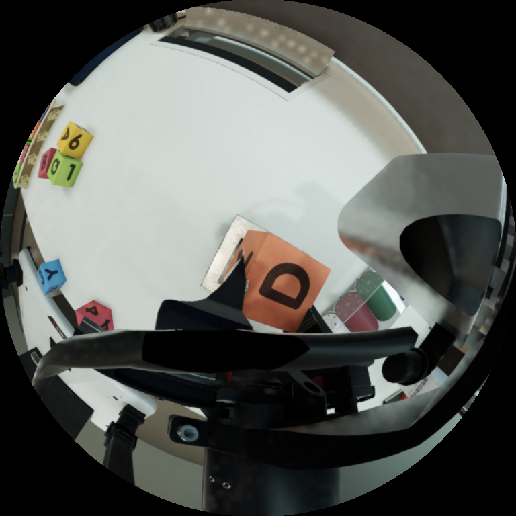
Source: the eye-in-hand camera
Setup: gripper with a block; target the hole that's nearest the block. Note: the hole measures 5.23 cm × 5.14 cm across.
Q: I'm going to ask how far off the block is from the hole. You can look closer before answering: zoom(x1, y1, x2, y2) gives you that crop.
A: zoom(170, 180, 350, 360)
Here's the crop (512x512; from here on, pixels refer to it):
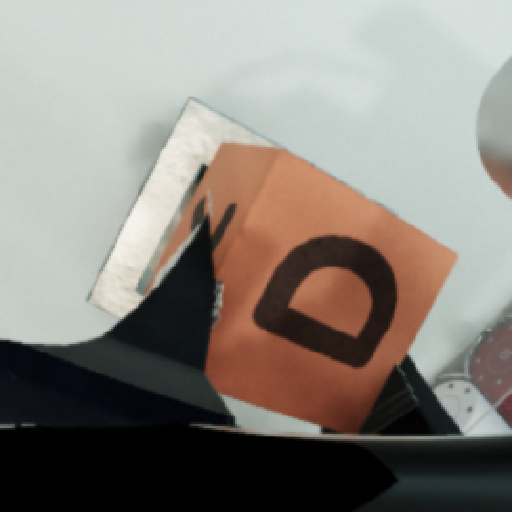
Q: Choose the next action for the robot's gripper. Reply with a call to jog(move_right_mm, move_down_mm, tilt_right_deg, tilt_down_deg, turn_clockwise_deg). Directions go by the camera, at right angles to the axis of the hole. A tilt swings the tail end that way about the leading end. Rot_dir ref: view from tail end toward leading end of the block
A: jog(-6.8, 9.0, -15, 0, 0)
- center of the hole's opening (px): (233, 264)
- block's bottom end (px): (255, 254)
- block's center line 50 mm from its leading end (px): (325, 311)
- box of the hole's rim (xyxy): [133, 162, 335, 356]
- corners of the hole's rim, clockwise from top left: (201, 162), (335, 236), (262, 356), (133, 291)
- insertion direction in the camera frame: [-0.03, -0.18, 0.98]
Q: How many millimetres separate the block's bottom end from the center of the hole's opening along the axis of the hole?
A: Hard to tell at this size: probably 17 to 35 mm. A closer look would settle it.
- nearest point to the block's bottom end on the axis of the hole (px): (233, 284)
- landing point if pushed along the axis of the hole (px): (252, 238)
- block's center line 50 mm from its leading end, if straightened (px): (265, 314)
